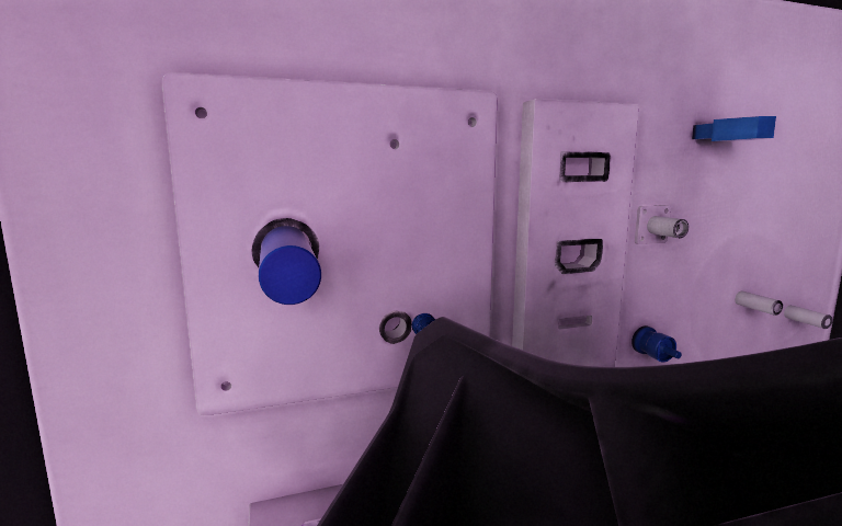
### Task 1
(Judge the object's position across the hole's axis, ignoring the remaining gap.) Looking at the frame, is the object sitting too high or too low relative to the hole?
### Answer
Too high
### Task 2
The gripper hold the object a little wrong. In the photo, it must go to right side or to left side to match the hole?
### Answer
Left side
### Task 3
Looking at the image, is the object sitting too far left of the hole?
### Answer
No
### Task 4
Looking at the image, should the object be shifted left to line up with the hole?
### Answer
Yes
